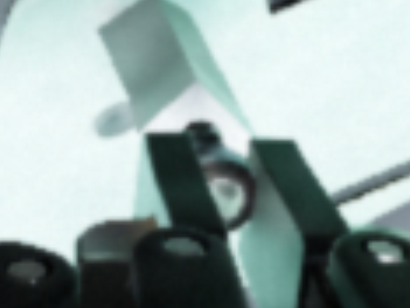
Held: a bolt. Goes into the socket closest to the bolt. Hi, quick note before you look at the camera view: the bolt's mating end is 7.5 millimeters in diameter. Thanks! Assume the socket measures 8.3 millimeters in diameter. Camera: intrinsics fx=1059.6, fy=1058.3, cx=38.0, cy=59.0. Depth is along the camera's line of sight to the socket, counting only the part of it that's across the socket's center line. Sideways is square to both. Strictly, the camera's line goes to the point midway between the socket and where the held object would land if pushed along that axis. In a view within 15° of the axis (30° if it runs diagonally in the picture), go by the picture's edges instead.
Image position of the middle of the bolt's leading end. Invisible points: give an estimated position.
(201, 146)
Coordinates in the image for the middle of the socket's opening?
(201, 141)
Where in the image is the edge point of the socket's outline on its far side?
(209, 160)
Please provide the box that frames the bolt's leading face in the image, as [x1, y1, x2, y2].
[179, 126, 223, 167]
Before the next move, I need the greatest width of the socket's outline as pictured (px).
45 px
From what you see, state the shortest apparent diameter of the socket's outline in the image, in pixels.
42 px
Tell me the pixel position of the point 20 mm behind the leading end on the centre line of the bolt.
(218, 189)
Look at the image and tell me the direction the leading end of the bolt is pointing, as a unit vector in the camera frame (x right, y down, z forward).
[0.02, -0.25, 0.97]
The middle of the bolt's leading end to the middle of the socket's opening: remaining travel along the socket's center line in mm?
15 mm
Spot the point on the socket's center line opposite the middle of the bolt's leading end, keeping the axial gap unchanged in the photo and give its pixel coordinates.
(212, 170)
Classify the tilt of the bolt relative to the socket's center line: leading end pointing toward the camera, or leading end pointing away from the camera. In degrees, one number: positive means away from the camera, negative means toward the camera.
+1
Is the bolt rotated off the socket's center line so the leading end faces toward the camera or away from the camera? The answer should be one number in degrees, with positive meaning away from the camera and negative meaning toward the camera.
+1
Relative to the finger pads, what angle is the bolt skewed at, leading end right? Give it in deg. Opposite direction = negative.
+2
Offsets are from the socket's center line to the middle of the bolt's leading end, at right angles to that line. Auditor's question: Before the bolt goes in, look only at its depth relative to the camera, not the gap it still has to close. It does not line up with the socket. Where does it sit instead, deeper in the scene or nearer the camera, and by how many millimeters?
Nearer the camera, 5 mm
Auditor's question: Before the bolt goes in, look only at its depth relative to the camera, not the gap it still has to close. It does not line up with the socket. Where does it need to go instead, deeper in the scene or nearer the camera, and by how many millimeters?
Deeper in the scene, 5 mm
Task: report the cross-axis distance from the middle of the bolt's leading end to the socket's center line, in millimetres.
5 mm
